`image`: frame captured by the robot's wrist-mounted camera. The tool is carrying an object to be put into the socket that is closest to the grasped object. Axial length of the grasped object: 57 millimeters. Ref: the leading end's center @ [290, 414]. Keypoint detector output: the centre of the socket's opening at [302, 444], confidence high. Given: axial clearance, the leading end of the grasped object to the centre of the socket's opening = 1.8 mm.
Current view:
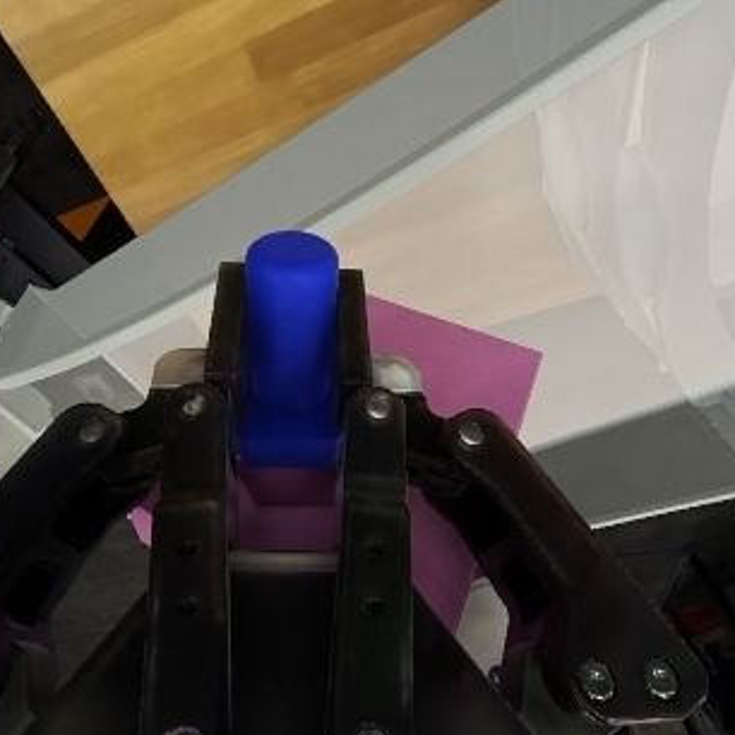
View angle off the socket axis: 40 degrees
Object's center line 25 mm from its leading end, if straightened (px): [291, 353]
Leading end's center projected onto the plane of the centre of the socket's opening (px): [290, 418]
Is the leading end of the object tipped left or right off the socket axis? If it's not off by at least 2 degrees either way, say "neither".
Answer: neither
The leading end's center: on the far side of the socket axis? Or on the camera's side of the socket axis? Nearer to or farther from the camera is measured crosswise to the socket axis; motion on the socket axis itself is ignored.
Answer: Far side
